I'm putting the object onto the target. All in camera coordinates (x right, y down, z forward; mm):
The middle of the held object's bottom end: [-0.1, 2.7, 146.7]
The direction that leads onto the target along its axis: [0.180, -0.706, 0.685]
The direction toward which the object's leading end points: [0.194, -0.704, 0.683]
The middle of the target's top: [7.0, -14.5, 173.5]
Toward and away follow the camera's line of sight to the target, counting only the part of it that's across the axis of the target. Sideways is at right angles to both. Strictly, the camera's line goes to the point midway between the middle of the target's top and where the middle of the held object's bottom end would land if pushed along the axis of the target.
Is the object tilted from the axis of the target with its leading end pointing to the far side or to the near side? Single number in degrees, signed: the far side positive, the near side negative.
0
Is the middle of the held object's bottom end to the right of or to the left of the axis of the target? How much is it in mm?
2.5 mm left
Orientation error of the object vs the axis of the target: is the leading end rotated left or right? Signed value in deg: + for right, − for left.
1
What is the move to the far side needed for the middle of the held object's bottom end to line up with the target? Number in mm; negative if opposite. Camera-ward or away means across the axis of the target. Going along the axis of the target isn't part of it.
7.0
